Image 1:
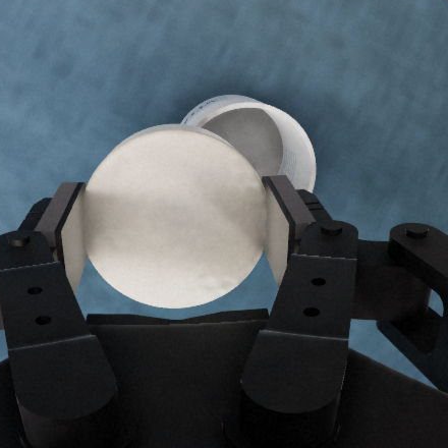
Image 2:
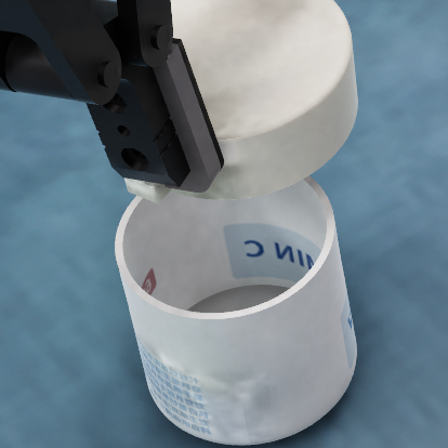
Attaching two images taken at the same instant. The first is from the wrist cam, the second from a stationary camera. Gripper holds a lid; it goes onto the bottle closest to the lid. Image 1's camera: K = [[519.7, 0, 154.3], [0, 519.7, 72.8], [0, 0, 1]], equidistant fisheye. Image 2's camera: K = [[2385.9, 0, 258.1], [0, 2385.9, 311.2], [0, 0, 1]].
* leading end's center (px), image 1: (174,206)
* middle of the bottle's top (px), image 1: (247,173)
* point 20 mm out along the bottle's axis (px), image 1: (258,186)
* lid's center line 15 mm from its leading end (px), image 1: (174,220)
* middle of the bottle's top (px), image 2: (224,233)
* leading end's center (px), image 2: (239,114)
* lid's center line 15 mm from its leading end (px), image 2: (228,64)
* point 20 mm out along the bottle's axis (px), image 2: (210,170)
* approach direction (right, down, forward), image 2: [0.13, 0.64, 0.76]
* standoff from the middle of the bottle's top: 10 mm
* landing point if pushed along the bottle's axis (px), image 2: (245,146)
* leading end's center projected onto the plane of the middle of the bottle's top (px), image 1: (173,198)
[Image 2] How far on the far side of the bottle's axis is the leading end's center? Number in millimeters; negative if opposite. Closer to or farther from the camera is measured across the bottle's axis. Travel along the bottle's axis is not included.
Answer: 25
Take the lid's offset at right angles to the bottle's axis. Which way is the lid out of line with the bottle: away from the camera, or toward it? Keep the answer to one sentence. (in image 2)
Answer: It is out of line away from the camera.
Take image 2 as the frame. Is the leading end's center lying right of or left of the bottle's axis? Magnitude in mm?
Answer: right, 8 mm
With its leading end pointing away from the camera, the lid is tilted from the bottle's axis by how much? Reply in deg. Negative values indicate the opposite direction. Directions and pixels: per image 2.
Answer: -1.4
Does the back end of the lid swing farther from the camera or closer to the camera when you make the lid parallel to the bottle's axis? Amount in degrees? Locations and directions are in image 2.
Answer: closer, 1.4 degrees
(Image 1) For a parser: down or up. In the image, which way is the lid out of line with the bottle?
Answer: down
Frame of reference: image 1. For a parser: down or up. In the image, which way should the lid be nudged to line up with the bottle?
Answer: up
